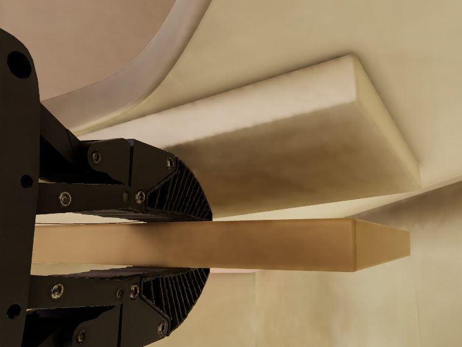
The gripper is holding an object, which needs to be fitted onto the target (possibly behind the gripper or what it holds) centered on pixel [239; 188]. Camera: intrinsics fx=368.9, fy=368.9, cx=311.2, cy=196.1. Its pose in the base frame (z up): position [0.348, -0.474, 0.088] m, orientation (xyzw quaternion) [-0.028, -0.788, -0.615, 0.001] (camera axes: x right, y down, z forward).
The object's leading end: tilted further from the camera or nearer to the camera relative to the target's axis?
nearer
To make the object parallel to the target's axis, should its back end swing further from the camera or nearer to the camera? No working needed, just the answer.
nearer
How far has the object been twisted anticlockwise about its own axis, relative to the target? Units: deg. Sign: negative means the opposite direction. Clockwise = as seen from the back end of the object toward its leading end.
-3
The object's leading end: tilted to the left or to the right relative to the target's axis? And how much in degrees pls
1° right
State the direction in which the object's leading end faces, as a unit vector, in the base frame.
[-0.04, -0.12, -0.99]
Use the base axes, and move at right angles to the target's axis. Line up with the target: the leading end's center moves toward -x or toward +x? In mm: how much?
6 mm -x
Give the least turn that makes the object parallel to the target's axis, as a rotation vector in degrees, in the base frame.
[7, -2, 0]
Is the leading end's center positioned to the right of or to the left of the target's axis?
left
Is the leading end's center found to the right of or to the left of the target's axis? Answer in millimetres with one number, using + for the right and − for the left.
-8
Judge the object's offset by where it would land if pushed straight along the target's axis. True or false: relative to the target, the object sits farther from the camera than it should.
False
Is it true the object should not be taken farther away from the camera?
No
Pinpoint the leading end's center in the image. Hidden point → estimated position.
(225, 229)
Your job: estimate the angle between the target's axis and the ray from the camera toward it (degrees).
74
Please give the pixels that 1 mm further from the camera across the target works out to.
0.4
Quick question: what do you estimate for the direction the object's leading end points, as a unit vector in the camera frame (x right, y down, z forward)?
[0.00, -0.99, 0.12]
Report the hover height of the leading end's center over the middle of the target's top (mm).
29
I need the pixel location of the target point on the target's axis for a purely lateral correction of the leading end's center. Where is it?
(238, 231)
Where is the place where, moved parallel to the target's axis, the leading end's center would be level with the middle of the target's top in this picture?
(226, 184)
